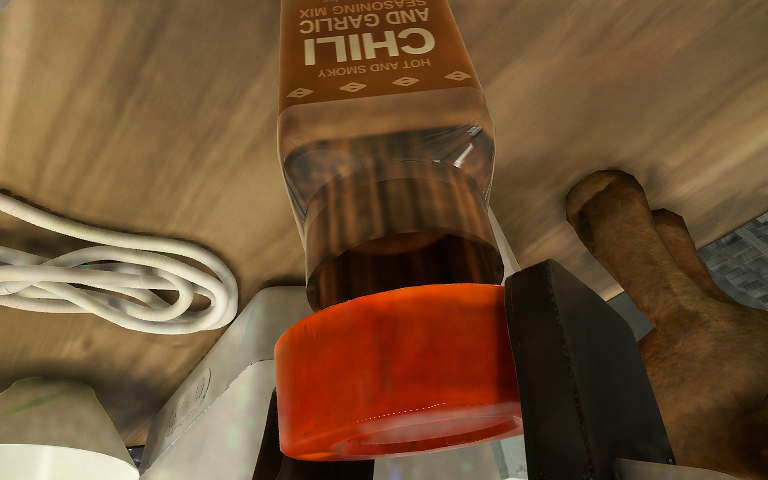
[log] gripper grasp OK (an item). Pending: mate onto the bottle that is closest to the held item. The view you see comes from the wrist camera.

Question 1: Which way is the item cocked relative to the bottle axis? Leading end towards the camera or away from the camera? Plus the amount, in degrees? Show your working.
Leading end at x=412, y=340
10 mm back along its center line: x=422, y=402
If it were straight, that would be at x=421, y=399
The difference has a component of 3.6 px away from the camera
At about 2.33 px/mm, that's 3.6 / 2.33 = 1.5 mm
Its rear end leans asin(1.5 / 10) = 9° that way, so its leading end points towards the camera
=> Towards, 9°
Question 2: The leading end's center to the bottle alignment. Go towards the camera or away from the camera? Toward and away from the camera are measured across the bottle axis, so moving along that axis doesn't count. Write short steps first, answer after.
Leading end at x=412, y=340, bottle at x=405, y=289
Gap along the axis ≈ 13.2 mm
Pushed straight on, it lands at x=402, y=274
Its miss has a component of 15.0 px towards the camera
Scale that way ≈ 2.96 px/mm
Offset = 15.0 / 2.96 = 5.1 mm
=> Away
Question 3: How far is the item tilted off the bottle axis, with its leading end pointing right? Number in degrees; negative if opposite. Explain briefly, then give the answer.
Leading end at x=412, y=340
10 mm back along its center line: x=422, y=402
If it were straight, that would be at x=421, y=399
The difference has a component of 0.1 px left
At about 6.5 px/mm, that's 0.1 / 6.5 = 0.0 mm
Its rear end leans asin(0.0 / 10) = 0° that way
=> 0
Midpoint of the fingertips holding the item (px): x=428, y=340
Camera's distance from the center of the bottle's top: 9.5 cm
